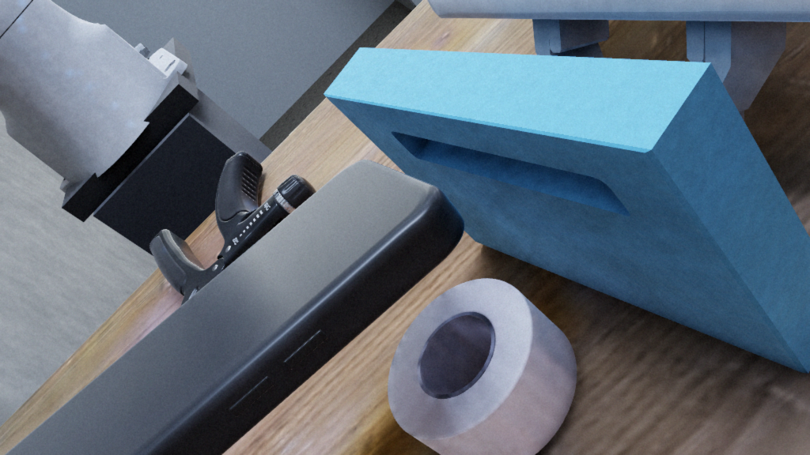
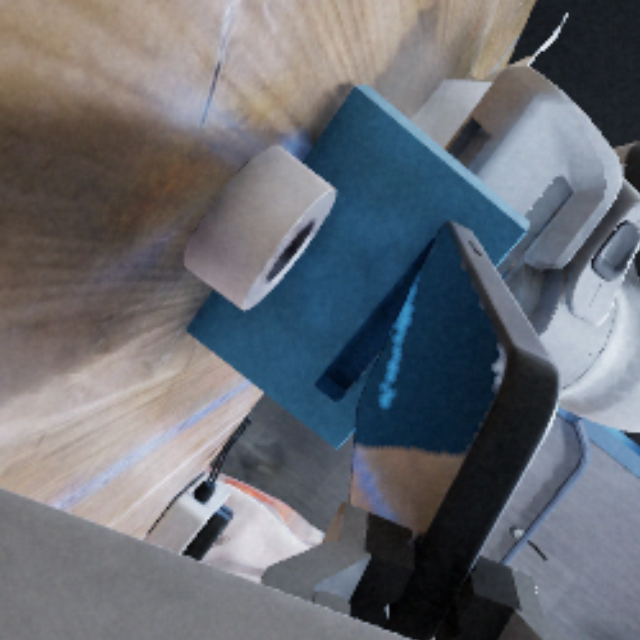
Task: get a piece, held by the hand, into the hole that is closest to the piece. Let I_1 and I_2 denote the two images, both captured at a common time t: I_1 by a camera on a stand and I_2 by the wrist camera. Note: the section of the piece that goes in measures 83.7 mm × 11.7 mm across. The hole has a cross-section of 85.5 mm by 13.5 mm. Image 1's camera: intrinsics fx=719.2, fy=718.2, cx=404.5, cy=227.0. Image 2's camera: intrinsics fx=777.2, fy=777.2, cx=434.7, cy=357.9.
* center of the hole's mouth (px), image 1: (489, 166)
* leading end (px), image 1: (409, 183)
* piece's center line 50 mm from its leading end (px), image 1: (262, 309)
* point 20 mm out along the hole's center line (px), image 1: (444, 229)
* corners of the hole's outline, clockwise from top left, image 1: (387, 130), (603, 179), (633, 217), (415, 157)
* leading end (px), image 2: (411, 318)
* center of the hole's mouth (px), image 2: (383, 324)
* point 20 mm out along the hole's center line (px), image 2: (372, 340)
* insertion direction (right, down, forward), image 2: [0.16, -0.35, 0.92]
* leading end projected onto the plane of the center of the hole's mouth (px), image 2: (418, 308)
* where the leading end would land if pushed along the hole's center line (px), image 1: (440, 142)

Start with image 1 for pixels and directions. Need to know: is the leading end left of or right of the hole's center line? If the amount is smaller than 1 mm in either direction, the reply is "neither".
left

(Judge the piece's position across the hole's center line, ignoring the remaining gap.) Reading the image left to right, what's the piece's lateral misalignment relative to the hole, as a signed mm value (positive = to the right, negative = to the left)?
-14.0 mm

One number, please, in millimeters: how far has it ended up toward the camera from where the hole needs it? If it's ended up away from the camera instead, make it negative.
-8.8 mm

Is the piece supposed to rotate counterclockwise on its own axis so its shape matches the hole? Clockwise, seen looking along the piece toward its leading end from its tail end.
no

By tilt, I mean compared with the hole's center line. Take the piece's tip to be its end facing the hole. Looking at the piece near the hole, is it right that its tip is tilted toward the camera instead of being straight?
Yes

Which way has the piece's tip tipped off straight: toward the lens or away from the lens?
Toward the lens, by 3°.

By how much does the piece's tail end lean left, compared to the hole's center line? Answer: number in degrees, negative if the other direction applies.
13

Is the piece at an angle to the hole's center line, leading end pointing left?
no
